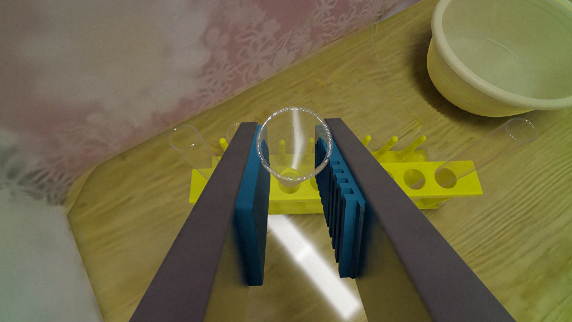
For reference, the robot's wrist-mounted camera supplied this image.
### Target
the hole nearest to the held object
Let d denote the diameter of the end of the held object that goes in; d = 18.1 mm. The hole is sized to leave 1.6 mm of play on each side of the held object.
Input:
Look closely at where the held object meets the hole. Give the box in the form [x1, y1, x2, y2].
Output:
[230, 120, 330, 220]
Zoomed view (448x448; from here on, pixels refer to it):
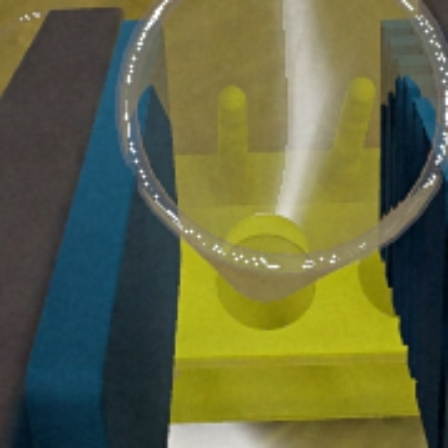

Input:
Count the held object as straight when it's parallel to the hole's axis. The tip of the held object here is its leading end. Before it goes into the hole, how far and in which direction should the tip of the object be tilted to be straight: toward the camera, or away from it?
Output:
14° toward the camera

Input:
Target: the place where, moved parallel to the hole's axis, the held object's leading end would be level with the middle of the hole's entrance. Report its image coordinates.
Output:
(264, 271)

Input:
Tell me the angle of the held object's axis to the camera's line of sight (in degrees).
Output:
3°

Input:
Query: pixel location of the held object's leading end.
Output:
(265, 258)

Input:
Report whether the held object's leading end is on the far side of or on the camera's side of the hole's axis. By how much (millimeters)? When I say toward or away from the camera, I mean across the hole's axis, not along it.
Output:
Far side, 2 mm

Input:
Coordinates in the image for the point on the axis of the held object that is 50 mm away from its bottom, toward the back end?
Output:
(267, 244)

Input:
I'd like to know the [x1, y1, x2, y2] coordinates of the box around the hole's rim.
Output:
[217, 234, 314, 329]

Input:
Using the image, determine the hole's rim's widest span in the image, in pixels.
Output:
98 px

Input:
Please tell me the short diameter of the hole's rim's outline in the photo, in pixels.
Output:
94 px

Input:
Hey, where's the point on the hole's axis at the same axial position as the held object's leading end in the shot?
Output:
(267, 269)

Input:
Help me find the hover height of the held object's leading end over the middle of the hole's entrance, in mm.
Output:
10 mm

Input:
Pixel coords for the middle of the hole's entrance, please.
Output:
(266, 281)

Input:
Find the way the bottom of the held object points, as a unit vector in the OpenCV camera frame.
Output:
[0.01, 0.12, 0.99]
